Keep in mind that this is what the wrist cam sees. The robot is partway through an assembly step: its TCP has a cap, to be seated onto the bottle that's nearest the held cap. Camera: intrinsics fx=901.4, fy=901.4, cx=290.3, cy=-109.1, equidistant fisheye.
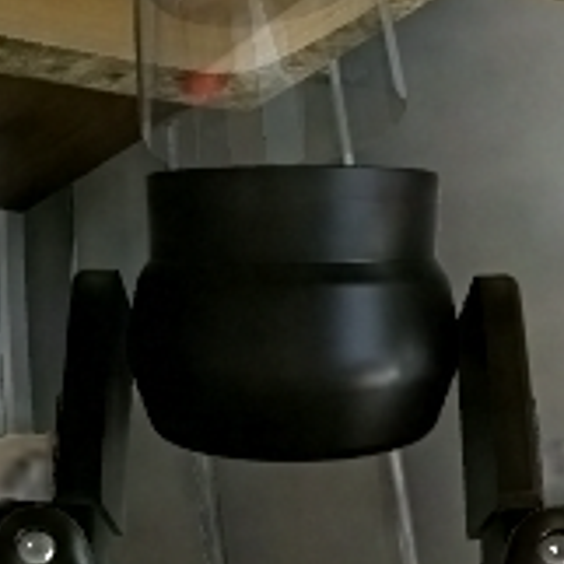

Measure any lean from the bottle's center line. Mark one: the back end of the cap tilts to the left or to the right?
left

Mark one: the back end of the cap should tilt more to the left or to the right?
right

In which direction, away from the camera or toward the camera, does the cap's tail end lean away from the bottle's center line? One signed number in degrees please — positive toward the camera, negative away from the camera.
-11

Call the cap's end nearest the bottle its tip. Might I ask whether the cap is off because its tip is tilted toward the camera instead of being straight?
Yes

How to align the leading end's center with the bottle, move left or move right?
Left

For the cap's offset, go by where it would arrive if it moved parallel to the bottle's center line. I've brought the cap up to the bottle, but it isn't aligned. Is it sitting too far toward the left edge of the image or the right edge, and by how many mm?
The right edge, 1.7 mm
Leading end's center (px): [292, 178]
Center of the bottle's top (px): [276, 134]
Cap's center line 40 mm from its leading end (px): [293, 420]
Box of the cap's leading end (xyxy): [145, 165, 439, 188]
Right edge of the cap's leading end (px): [439, 175]
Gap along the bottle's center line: 7.7 mm
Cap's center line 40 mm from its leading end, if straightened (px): [327, 423]
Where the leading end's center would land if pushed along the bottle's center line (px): [286, 134]
